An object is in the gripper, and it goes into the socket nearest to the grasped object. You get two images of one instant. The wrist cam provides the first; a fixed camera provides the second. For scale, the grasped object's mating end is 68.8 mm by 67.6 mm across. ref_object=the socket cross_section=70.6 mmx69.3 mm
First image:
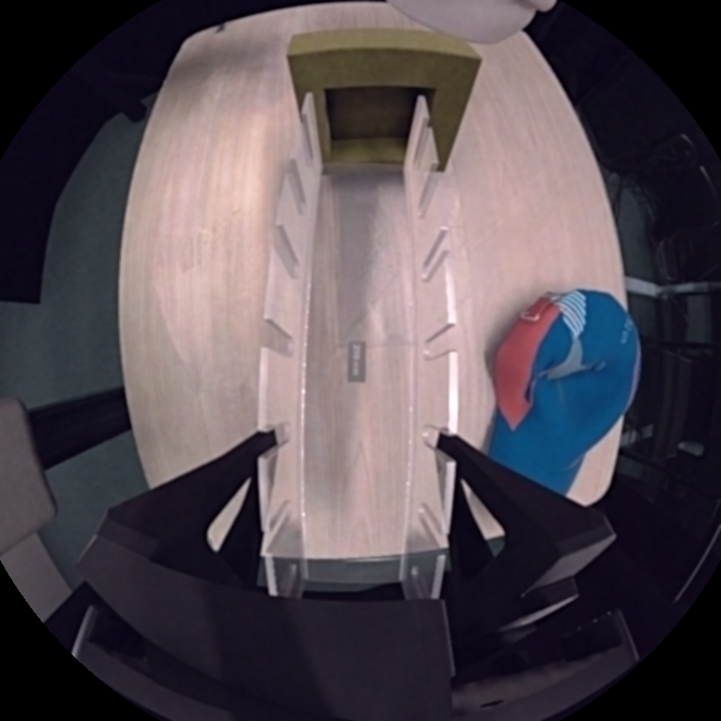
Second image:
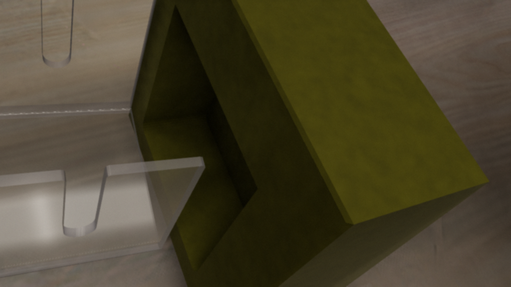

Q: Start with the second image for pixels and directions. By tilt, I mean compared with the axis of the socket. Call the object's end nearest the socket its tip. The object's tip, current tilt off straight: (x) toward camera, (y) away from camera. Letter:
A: x

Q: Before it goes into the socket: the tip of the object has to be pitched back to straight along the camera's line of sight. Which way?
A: Away from the lens

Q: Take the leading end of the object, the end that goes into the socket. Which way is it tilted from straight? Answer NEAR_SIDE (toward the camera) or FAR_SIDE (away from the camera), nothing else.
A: NEAR_SIDE

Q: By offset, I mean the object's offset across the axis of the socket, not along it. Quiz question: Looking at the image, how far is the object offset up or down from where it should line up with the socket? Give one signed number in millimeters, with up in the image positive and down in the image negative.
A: +9 mm

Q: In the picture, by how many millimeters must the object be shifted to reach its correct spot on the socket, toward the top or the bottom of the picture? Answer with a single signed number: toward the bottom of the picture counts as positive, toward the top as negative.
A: +9 mm

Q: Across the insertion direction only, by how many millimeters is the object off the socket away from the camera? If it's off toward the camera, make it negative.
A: +4 mm

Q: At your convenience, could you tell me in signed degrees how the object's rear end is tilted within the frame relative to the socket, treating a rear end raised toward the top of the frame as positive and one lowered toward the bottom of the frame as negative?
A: +5°

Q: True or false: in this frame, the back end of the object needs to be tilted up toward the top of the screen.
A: False

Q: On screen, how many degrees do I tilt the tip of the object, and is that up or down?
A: 5°, up
